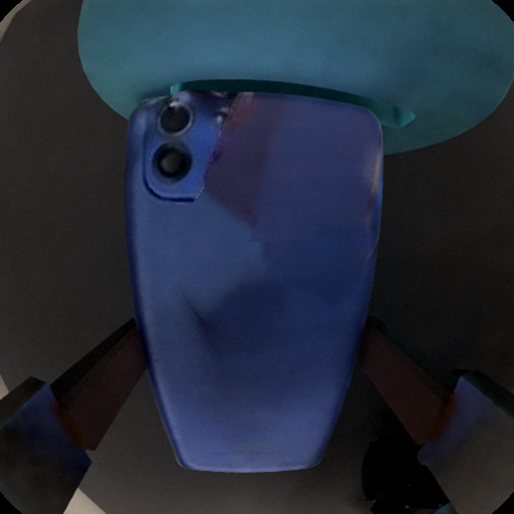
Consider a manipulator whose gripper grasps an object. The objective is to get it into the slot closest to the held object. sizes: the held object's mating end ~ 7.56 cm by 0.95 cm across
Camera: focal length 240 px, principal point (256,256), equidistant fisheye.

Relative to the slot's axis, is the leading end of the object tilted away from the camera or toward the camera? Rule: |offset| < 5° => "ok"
toward
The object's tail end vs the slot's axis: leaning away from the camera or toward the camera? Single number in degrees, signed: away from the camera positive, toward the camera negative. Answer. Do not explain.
8
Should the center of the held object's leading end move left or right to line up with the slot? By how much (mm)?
right, 13 mm
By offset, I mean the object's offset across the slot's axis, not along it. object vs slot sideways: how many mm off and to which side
13 mm, left
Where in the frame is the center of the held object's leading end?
(257,93)
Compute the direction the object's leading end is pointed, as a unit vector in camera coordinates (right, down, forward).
[0.02, -0.98, -0.22]
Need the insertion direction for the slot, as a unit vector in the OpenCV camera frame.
[0.03, -1.00, -0.09]
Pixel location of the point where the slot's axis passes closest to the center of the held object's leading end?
(302,105)
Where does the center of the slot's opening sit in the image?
(302,97)
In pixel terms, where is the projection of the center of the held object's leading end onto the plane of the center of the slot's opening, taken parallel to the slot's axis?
(257,85)
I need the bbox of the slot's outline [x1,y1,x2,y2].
[171, 79, 411, 128]
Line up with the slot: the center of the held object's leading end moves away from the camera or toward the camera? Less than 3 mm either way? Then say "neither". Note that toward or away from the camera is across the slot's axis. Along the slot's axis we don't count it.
away
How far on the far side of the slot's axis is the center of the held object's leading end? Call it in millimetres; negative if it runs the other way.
-6
